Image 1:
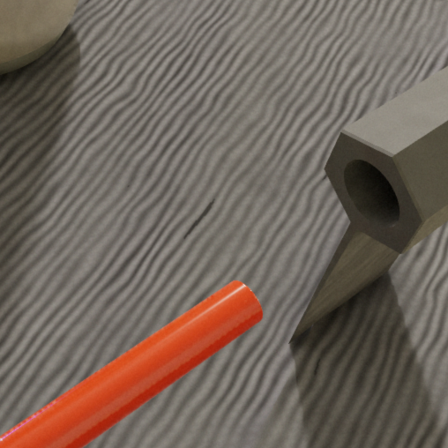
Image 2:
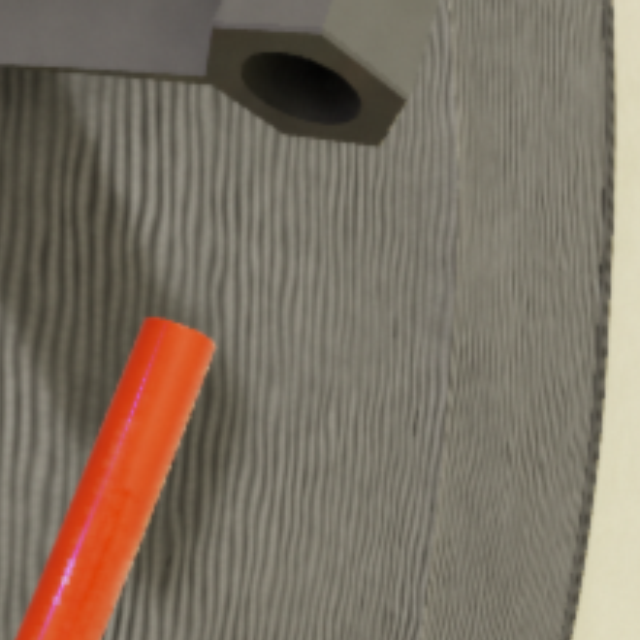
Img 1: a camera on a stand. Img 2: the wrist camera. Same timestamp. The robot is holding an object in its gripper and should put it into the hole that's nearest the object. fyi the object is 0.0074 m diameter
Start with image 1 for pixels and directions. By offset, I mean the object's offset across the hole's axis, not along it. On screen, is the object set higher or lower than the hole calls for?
lower
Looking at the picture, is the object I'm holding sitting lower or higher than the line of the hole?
lower
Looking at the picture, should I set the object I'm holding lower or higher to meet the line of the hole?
higher
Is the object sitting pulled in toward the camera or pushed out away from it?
Pushed out away from the camera, 3.3 mm.
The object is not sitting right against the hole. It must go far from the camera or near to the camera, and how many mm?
Near to the camera, by 3.3 mm.
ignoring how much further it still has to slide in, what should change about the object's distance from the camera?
make it closer
